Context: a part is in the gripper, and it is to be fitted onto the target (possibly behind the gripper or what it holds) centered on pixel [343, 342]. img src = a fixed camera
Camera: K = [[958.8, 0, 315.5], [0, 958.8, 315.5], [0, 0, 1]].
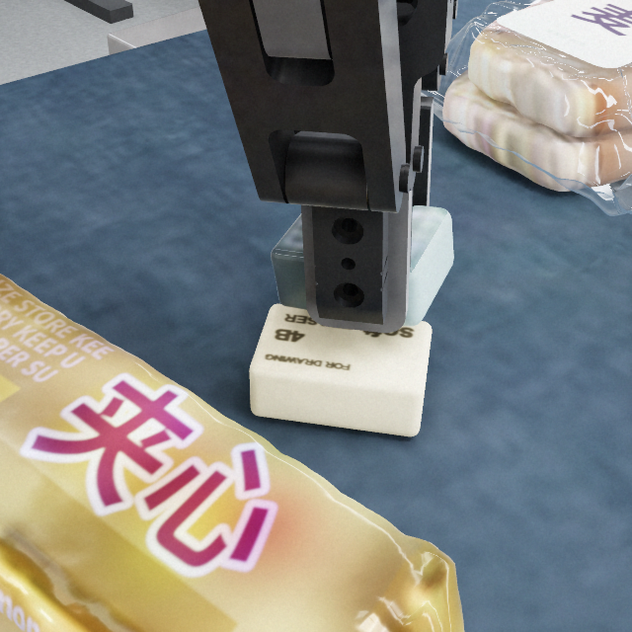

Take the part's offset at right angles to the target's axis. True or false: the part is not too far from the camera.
False

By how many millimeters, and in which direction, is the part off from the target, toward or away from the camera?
14.1 mm away from the camera

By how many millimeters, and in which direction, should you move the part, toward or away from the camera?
14.1 mm toward the camera

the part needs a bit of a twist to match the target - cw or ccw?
ccw

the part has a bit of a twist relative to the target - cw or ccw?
cw

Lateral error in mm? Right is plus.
4.9 mm

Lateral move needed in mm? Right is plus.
-4.9 mm

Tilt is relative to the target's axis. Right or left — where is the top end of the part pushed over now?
It is pushed over to the left.
